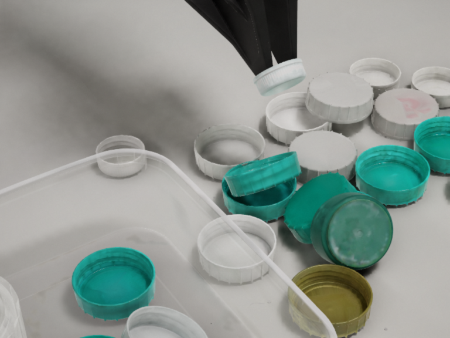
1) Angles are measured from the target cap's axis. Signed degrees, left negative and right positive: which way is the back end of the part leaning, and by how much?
-4°
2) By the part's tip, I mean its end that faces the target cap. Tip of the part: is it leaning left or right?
Right.
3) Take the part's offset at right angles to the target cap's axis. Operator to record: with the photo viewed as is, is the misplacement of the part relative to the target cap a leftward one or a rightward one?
Rightward
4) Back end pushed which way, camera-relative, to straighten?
Toward the camera.
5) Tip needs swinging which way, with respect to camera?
Away from the camera.
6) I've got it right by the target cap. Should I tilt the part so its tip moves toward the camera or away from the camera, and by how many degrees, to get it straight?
Tip away from the camera, 11°
